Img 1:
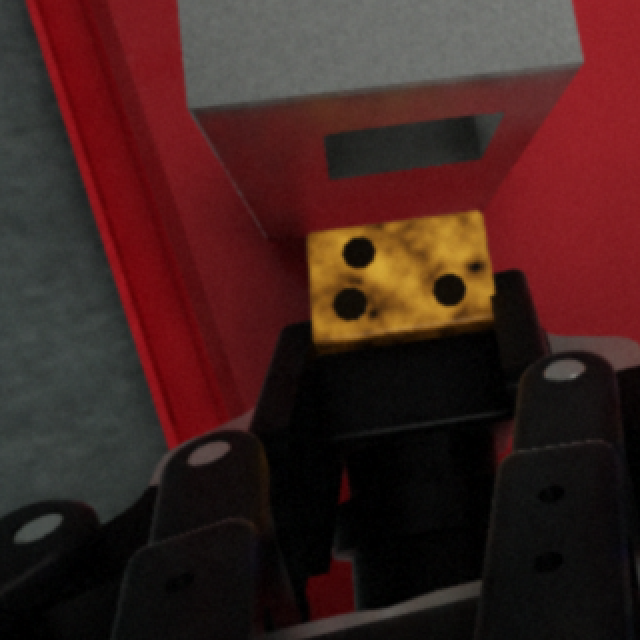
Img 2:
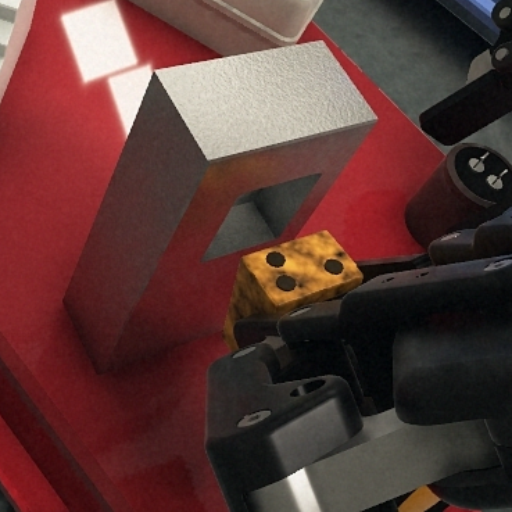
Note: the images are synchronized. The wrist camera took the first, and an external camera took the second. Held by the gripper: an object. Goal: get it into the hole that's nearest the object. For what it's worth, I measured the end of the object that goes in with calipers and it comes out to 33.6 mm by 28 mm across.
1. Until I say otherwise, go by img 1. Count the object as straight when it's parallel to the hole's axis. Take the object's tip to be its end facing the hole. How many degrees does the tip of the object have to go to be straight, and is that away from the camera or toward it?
14°, toward the camera

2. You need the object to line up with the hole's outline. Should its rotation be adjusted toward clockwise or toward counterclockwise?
It should be adjusted toward clockwise.

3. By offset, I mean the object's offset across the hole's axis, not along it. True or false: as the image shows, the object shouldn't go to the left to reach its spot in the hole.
True

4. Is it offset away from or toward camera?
Away

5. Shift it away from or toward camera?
Toward
